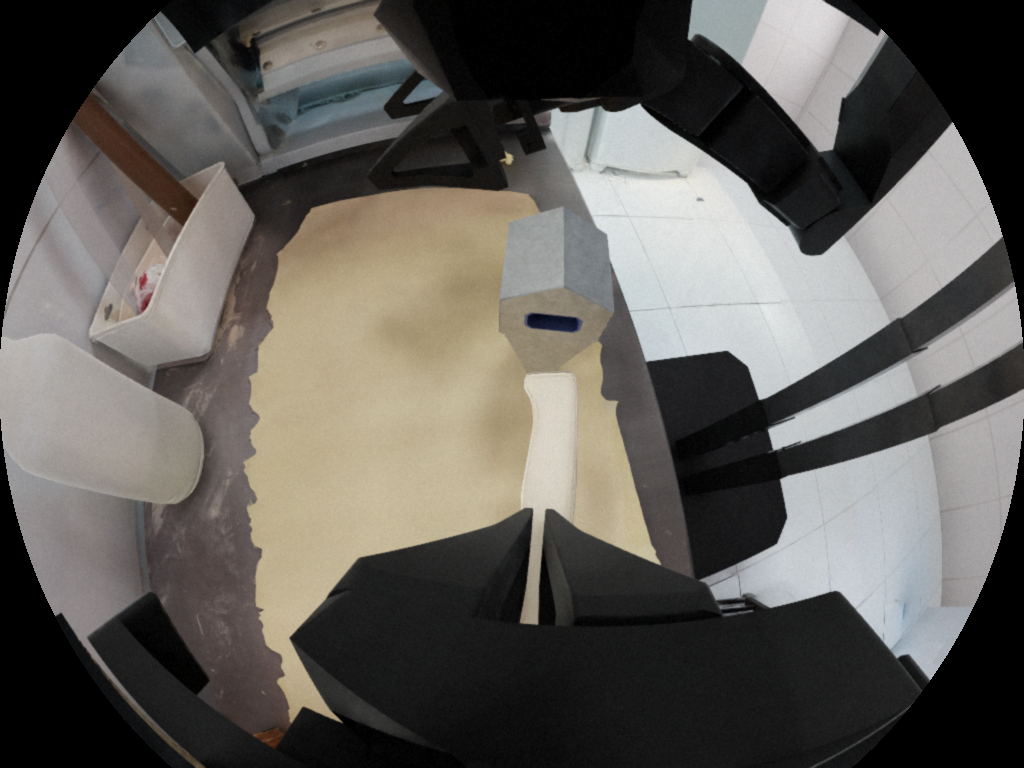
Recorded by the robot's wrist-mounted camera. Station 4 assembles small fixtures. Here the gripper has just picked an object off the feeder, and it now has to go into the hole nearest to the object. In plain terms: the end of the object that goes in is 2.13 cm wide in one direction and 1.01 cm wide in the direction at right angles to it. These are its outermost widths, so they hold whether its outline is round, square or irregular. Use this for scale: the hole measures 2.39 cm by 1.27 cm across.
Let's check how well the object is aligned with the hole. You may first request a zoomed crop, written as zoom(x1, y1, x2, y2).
zoom(340, 160, 730, 550)
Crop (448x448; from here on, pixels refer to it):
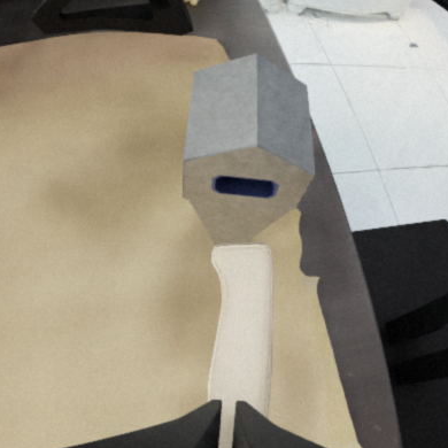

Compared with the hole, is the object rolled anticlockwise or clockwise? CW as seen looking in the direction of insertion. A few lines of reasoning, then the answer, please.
Across its leading end, its midline runs from (216, 247) to (270, 245)
Matched to the hole, that would run from (215, 243) to (270, 249)
So it's rolled about 18° anticlockwise
Answer: anticlockwise

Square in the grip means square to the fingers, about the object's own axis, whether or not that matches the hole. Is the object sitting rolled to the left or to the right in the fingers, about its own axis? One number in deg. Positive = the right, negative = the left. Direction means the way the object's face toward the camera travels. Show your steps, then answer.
Across its leading end, its midline runs from (216, 247) to (270, 245)
Square in the fingers, that would run from (215, 245) to (270, 248)
So it's rolled about 10° to the left
Answer: -10

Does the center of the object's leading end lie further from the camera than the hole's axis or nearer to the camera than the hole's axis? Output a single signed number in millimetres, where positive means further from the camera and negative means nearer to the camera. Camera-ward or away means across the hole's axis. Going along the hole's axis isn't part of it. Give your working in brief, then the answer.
Leading end at (243, 246), hole at (244, 187)
Gap along the axis ≈ 26.5 mm
Pushed straight in, it lands at (245, 182)
Its miss has a component of 4.4 px nearer to the camera
Scale that way ≈ 1.32 px/mm
Offset = 4.4 / 1.32 = 3.3 mm
Answer: -3.3

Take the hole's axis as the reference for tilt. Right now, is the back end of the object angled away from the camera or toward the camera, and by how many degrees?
Toward the camera, 7 degrees

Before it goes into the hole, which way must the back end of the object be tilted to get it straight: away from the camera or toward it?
The back end must be tilted 7° away from the camera.
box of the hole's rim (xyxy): [215, 176, 274, 197]
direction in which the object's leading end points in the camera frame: [0.09, -0.89, 0.45]
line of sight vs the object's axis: 61°
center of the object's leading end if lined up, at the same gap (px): (242, 250)
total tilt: 7°
